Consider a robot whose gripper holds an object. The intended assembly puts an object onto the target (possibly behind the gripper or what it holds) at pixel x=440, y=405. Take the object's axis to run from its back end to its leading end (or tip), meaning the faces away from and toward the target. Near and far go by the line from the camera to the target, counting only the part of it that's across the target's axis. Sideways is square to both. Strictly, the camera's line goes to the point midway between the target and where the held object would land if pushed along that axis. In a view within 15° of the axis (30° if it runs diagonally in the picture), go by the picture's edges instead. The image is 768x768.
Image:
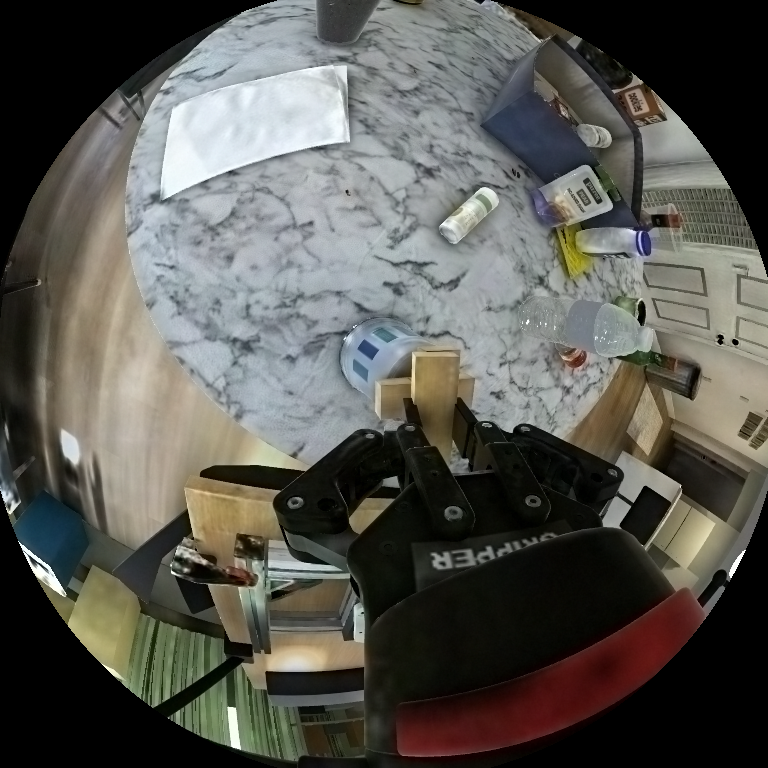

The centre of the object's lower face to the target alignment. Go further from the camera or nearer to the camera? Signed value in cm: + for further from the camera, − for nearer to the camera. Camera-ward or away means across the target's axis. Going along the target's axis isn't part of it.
+0.9

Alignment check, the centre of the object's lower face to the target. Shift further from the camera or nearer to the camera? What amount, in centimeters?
Further, 0.9 cm

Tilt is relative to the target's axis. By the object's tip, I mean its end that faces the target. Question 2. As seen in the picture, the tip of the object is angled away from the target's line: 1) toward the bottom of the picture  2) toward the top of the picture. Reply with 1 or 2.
2

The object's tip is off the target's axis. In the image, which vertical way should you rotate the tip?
Down

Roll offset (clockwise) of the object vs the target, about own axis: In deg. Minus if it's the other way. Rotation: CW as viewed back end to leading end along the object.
0

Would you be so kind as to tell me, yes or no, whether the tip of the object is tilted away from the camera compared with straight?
Yes
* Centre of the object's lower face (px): [430, 410]
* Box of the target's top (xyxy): [419, 349, 461, 456]
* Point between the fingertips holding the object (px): [430, 412]
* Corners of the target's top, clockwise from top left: [425, 350], [461, 349], [450, 450], [419, 456]
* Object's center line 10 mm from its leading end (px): [433, 416]
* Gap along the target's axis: 0.7 cm
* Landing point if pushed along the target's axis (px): [425, 406]
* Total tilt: 15 degrees
